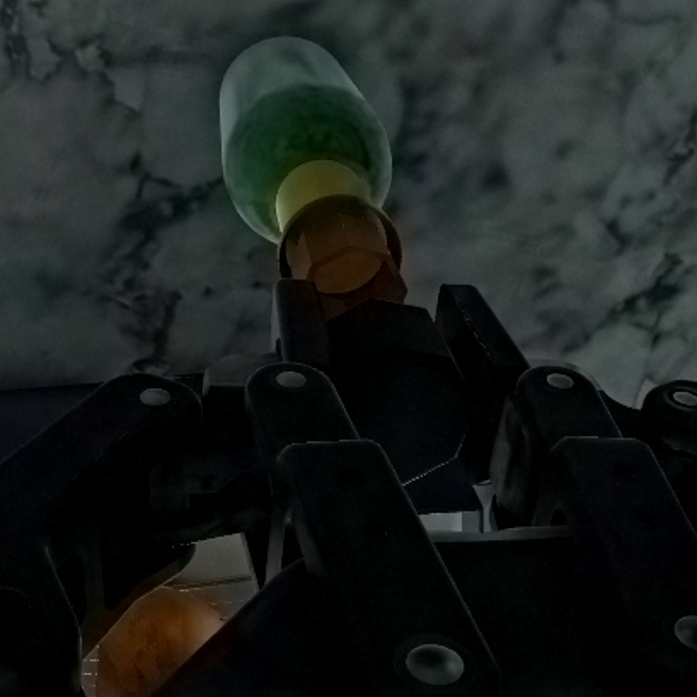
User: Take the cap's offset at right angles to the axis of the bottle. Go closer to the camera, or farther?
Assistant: Closer.
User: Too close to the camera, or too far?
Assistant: Too far.
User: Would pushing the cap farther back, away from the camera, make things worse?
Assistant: Yes
